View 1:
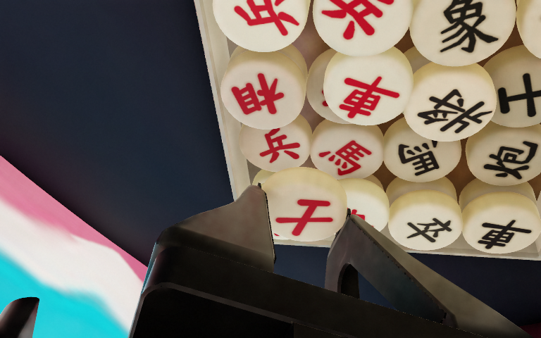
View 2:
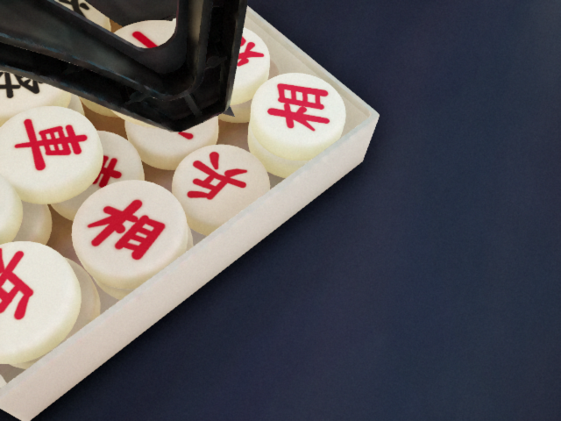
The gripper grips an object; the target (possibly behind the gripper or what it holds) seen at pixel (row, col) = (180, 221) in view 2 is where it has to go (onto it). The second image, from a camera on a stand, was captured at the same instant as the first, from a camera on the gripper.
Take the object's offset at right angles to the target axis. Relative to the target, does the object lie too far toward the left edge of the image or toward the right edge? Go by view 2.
It lies too far toward the left edge.
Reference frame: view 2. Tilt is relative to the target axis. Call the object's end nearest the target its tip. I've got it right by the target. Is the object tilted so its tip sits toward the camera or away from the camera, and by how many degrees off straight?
Tip toward the camera, 2°
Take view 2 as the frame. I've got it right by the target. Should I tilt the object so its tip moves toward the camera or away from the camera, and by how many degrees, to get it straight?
Tip away from the camera, 2°
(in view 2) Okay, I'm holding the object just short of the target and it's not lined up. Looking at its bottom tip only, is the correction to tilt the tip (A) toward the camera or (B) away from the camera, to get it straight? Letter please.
B
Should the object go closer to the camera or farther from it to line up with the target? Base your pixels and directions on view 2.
Closer
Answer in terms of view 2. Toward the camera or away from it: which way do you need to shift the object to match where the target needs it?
Toward
